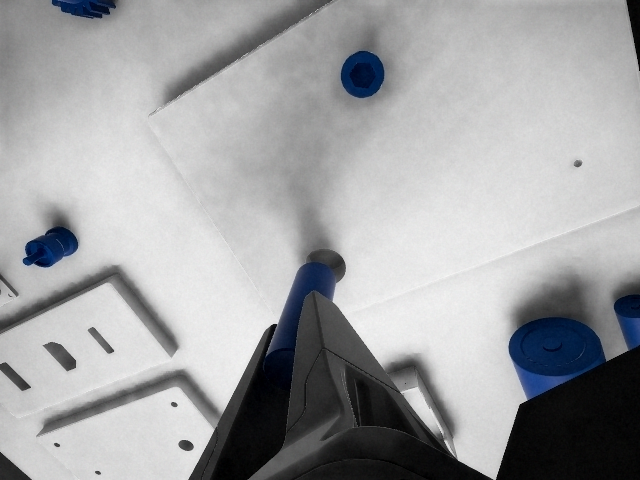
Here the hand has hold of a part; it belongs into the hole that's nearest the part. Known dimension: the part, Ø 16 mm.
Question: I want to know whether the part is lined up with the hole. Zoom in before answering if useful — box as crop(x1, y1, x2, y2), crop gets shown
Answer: crop(230, 180, 420, 370)
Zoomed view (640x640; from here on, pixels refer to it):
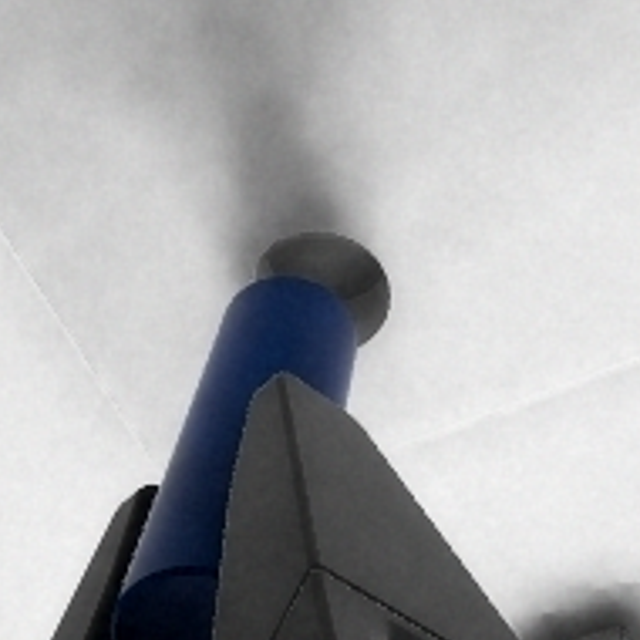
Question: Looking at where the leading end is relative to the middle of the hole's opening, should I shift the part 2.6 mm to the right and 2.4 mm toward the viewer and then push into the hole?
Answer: No. Swing the part's back end 2 deg to the right, pivoting on its leading end. Then make that move, and slide it straight in.
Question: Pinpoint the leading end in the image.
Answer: (289,334)
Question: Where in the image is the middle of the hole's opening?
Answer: (319,295)
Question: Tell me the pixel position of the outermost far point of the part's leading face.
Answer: (279,390)
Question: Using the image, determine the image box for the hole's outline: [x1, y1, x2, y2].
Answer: [250, 232, 390, 355]
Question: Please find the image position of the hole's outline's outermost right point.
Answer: (388,308)
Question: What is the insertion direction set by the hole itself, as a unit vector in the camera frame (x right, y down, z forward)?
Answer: [0.10, -0.41, 0.91]
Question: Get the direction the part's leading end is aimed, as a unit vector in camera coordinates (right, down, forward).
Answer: [0.14, -0.43, 0.89]
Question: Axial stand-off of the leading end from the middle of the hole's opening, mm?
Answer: 6.4 mm
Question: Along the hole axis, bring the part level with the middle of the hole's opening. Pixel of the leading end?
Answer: (295,308)
